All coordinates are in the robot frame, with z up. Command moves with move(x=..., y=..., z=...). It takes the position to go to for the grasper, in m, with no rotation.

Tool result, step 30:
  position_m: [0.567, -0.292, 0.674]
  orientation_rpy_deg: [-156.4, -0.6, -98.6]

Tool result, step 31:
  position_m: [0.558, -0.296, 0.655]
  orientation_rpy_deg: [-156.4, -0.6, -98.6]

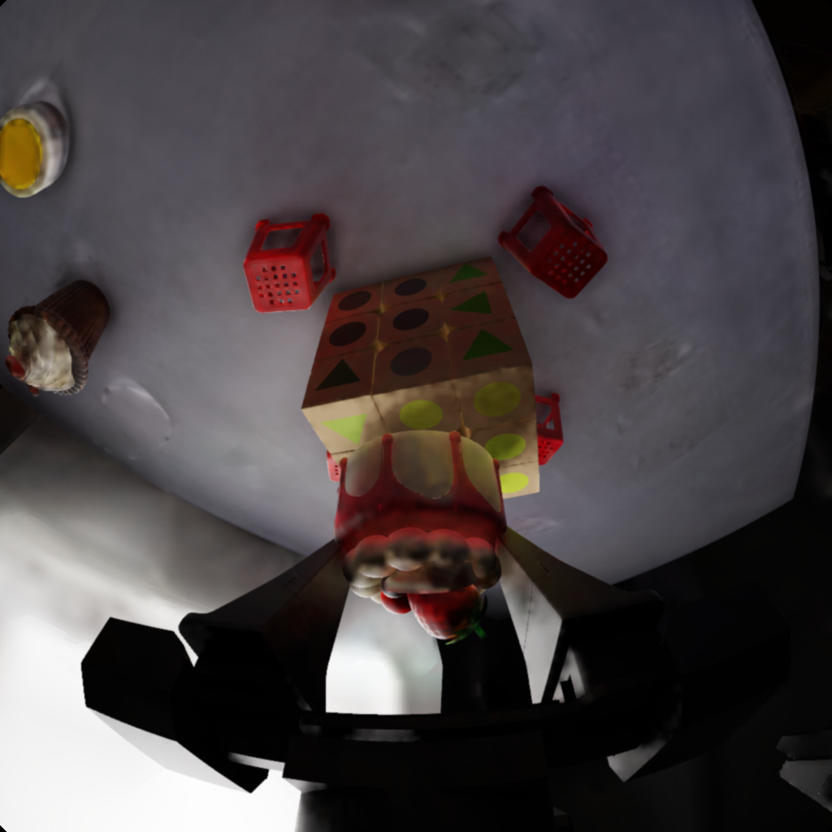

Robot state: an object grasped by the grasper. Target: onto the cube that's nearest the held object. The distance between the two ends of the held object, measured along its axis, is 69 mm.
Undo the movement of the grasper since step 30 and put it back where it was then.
move(x=0.567, y=-0.292, z=0.674)

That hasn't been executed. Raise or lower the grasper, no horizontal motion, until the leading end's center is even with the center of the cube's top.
move(x=0.558, y=-0.296, z=0.646)
